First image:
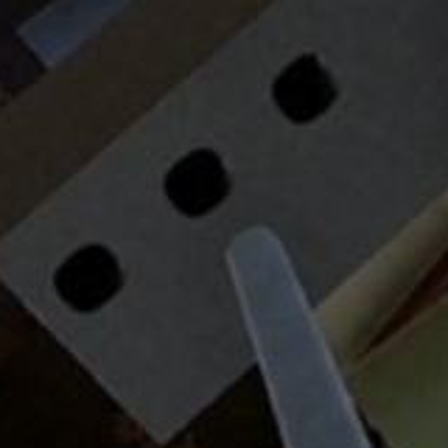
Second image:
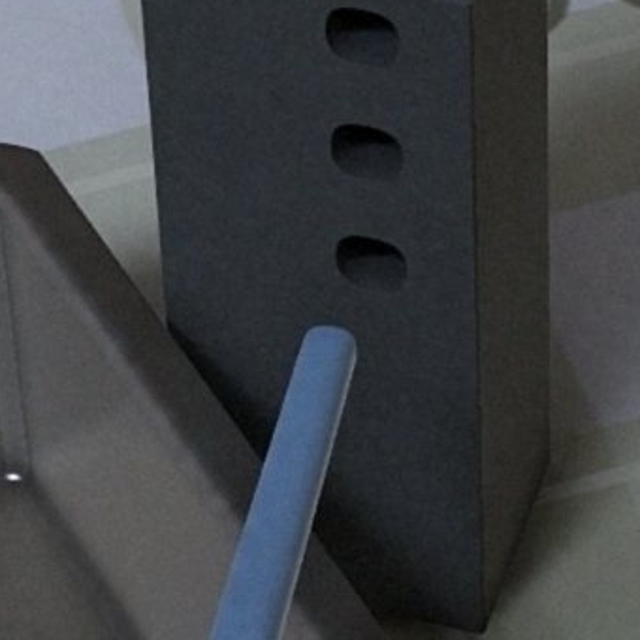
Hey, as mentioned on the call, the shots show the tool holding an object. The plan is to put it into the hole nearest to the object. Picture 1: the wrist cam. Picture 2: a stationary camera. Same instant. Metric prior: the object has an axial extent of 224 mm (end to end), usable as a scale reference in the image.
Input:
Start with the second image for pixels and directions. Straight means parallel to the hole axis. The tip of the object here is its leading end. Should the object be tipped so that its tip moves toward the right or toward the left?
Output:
Its tip should move toward the right.
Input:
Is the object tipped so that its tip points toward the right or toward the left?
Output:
Its tip points toward the left.
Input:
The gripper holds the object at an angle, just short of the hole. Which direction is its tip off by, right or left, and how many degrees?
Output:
Left, 4.2 degrees
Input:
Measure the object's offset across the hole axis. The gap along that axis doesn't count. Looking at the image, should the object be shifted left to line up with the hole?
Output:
Yes
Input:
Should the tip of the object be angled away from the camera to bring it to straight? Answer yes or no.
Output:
no
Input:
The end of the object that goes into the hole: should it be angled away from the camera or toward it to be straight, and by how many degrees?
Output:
Toward the camera, 10.7°
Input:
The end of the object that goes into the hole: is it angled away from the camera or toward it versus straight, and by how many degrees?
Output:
Away from the camera, 10.7°
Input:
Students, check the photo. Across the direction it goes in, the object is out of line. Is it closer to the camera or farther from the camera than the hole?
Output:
Closer
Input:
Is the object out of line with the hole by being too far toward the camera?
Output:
Yes
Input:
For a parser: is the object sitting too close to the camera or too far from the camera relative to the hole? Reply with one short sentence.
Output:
It is too close to the camera.
